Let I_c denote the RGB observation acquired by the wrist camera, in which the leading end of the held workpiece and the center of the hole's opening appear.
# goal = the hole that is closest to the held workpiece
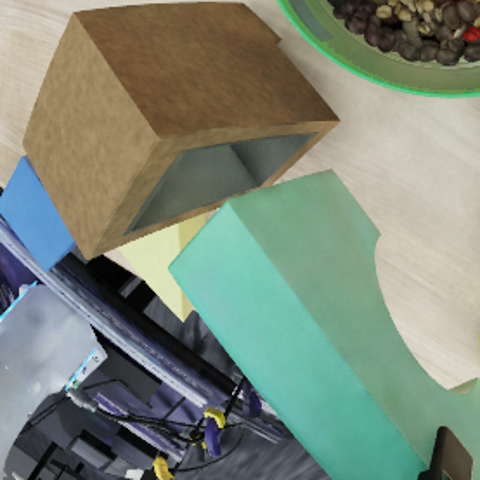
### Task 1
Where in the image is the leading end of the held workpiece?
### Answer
(258, 209)

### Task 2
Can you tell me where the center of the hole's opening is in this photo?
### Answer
(232, 173)

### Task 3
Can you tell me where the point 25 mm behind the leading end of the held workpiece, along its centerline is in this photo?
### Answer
(298, 261)

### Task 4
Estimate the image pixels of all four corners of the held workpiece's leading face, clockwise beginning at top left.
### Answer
(225, 199), (331, 167), (277, 214), (165, 267)

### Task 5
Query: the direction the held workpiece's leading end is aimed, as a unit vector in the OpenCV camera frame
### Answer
[-0.60, -0.80, -0.10]

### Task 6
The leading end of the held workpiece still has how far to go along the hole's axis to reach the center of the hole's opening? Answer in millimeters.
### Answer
16.4 mm

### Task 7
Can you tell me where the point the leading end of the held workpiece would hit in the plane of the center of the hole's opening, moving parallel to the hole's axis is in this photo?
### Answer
(233, 175)

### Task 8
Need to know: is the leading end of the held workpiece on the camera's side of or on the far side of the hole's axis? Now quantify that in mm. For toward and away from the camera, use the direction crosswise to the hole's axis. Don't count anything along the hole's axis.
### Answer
Can't tell exactly from this view: probably between 1.0 mm to the far side and 11.0 mm to the far side. A closer look or another angle would help.

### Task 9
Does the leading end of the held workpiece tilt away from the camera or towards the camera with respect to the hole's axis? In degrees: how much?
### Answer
towards, 0.5 degrees

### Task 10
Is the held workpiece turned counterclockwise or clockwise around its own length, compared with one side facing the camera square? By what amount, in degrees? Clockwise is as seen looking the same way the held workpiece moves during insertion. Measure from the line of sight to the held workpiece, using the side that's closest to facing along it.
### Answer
counterclockwise, 33.4 degrees
